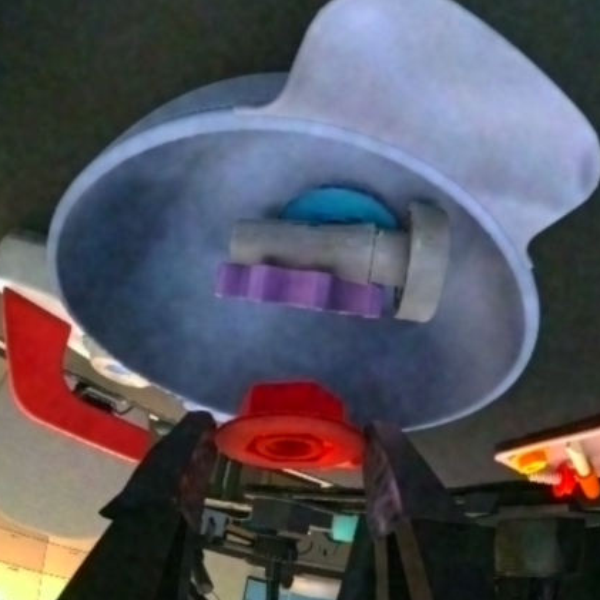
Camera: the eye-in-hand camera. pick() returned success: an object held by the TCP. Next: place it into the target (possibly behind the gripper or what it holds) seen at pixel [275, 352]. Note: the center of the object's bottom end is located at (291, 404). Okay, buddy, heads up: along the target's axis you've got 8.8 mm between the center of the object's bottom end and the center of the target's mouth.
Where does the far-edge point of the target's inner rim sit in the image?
(265, 421)
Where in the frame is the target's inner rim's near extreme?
(312, 135)
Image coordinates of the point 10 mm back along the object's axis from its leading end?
(290, 441)
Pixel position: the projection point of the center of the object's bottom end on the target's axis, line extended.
(267, 385)
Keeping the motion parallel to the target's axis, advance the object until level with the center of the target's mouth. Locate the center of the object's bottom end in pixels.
(297, 374)
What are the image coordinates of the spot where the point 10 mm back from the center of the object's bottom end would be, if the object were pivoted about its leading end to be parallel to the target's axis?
(284, 441)
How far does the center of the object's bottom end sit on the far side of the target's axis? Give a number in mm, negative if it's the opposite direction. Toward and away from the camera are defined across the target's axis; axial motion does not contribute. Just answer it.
9
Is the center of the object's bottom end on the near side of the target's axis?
No
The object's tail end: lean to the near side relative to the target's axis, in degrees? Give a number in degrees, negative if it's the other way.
7
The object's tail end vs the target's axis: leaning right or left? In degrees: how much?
Right, 8°
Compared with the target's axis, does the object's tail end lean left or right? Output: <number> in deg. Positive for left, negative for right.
-8
